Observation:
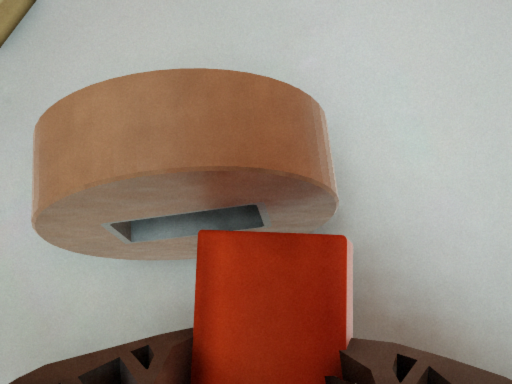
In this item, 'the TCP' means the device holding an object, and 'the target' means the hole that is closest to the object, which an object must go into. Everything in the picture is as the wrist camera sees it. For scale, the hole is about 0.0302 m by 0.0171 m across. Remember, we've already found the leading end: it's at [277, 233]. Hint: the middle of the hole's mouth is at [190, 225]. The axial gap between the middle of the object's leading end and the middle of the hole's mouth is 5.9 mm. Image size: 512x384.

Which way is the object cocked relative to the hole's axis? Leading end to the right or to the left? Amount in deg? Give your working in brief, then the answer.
Leading end at [277, 233]
20 mm back along its center line: [273, 337]
If it were straight, that would be at [289, 336]
The difference has a component of 14.3 px to the left
At about 5.29 px/mm, that's 14.3 / 5.29 = 2.7 mm
Its rear end leans asin(2.7 / 20) = 8° that way, so its leading end points to the right
=> Right, 8°
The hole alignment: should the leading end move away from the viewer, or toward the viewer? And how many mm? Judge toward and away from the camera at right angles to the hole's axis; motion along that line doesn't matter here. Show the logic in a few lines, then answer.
Leading end at [277, 233], hole at [190, 225]
Gap along the axis ≈ 5.9 mm
Pushed straight in, it lands at [274, 204]
Its miss has a component of 12.5 px toward the viewer
Scale that way ≈ 1.42 px/mm
Offset = 12.5 / 1.42 = 8.8 mm
=> Away, 8.8 mm
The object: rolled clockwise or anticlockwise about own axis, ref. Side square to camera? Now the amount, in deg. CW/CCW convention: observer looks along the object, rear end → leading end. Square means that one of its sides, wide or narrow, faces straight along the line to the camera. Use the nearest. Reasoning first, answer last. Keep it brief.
Across its leading end, its midline runs from [208, 232] to [350, 234]
Square to the camera, that would run from [205, 230] to [349, 235]
So it's rolled about 12° anticlockwise
=> Anticlockwise, 12°
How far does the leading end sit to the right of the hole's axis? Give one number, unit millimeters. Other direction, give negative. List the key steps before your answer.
Leading end at [277, 233], hole at [190, 225]
Gap along the axis ≈ 5.9 mm
Pushed straight in, it lands at [274, 204]
Its miss has a component of 85.1 px to the right
Scale that way ≈ 4.86 px/mm
Offset = 85.1 / 4.86 = 17.5 mm
=> 17.5
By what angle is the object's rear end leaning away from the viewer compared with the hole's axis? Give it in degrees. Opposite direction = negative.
9
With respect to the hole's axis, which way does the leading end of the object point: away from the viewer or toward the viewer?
Toward
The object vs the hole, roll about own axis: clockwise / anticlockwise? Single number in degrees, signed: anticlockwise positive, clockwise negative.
8
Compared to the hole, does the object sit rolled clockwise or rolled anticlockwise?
Anticlockwise
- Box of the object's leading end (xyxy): [196, 227, 353, 238]
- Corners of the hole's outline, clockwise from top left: [107, 223], [256, 204], [264, 226], [132, 243]
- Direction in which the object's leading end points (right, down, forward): [0.04, -0.98, 0.17]
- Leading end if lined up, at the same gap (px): [192, 252]
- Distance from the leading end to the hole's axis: 19.6 mm
